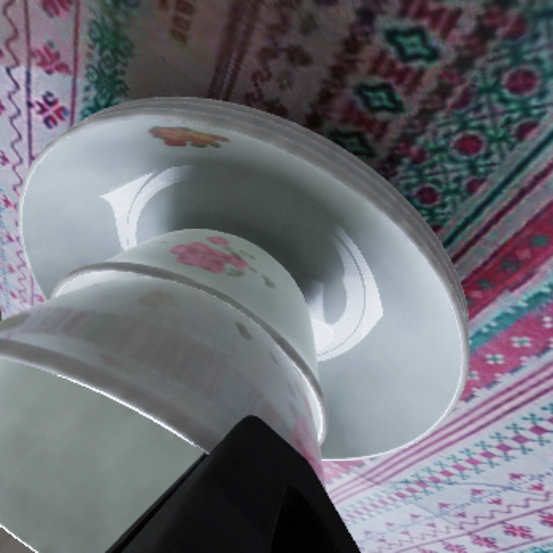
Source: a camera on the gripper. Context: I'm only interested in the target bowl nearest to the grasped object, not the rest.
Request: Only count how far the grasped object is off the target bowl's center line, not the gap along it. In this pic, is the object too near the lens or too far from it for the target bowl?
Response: Too near
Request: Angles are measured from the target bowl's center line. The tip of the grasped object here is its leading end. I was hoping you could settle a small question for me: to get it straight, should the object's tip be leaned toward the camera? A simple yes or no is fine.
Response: Yes
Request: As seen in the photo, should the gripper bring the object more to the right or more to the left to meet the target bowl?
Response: It should bring it more to the left.
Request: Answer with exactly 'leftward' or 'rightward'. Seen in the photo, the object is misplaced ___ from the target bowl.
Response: rightward
